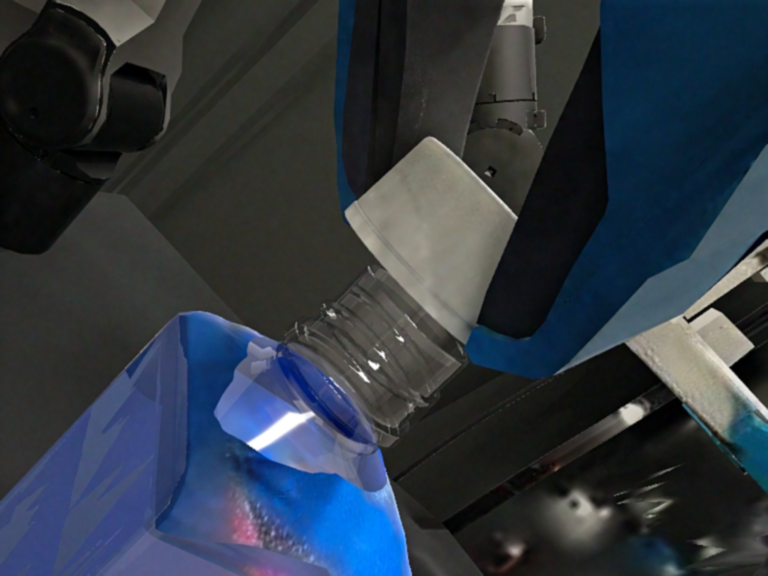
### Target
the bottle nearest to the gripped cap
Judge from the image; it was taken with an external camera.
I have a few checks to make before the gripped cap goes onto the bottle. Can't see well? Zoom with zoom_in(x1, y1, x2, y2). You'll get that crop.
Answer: zoom_in(230, 110, 580, 460)
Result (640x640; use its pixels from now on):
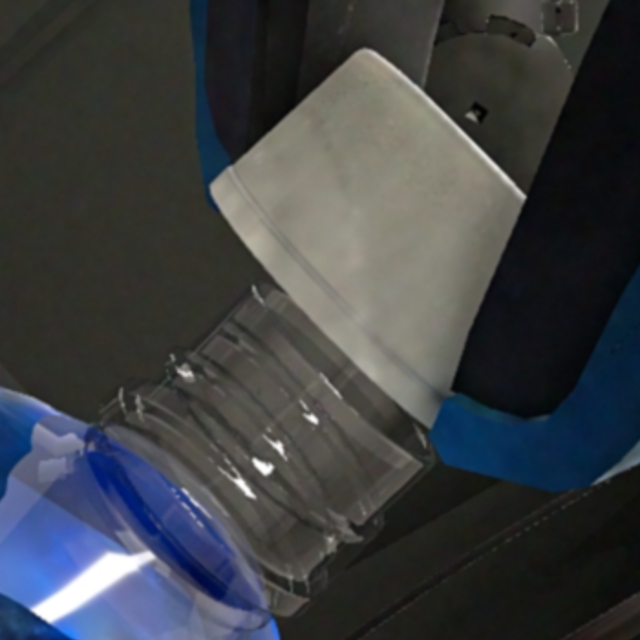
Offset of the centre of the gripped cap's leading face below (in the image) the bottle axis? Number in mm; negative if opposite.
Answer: -6.1
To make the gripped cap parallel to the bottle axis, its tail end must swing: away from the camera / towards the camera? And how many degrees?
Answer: towards, 1.1°
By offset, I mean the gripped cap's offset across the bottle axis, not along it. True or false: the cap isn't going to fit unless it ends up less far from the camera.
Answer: False
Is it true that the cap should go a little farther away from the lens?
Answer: Yes
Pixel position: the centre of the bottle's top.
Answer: (346, 366)
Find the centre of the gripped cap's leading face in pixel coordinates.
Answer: (333, 310)
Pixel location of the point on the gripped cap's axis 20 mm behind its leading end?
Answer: (459, 189)
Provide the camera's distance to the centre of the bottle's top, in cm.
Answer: 14.5 cm
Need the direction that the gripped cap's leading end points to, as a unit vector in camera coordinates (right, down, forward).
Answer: [-0.71, 0.69, 0.15]
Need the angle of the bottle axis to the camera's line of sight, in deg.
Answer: 80.9°
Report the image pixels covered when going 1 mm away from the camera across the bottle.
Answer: 1.2
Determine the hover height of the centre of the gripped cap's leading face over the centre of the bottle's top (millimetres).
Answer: 5.8 mm
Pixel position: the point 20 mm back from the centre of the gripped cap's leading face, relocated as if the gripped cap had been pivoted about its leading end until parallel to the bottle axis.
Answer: (458, 188)
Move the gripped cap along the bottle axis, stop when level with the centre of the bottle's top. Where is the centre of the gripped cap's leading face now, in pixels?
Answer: (298, 344)
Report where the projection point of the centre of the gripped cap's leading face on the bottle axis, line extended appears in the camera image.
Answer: (378, 336)
